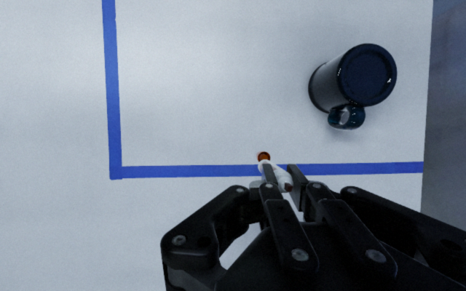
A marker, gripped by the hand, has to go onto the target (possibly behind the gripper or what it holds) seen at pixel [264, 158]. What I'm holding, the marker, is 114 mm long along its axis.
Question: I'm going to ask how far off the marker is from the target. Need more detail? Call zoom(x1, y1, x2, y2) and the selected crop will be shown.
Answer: zoom(220, 130, 320, 230)
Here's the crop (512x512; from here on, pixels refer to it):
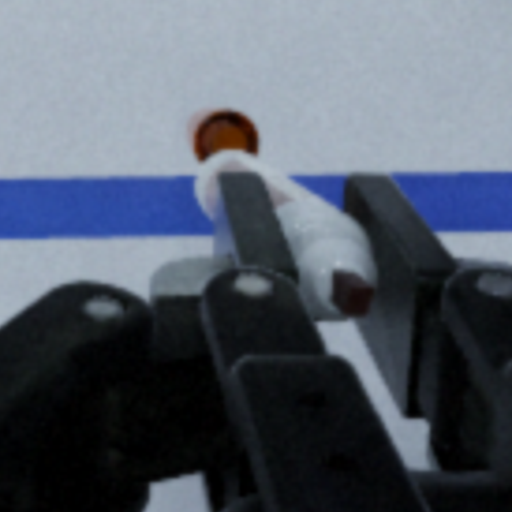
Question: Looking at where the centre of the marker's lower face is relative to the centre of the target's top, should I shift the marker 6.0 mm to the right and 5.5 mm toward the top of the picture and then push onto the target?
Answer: No. Swing the marker's tail end 4° to the right and 3° toward the bottom of the picture, pivoting on its leading end. Then make that move, and push it straight on.
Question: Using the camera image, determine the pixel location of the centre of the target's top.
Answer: (230, 145)
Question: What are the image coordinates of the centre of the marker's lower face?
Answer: (232, 186)
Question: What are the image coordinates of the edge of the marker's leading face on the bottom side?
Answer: (231, 222)
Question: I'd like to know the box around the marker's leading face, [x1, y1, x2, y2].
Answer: [195, 149, 268, 222]
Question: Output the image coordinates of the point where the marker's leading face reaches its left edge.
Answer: (195, 186)
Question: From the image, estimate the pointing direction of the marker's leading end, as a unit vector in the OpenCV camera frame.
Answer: [0.02, -0.03, 1.00]
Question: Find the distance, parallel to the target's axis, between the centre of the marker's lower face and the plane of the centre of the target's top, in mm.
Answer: Can't tell exactly when looking along the axis: probably 5 to 33 mm. A look from the side would settle it.
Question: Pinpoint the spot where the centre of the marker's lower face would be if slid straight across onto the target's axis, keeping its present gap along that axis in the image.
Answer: (257, 162)
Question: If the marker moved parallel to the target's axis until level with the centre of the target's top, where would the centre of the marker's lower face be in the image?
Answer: (208, 166)
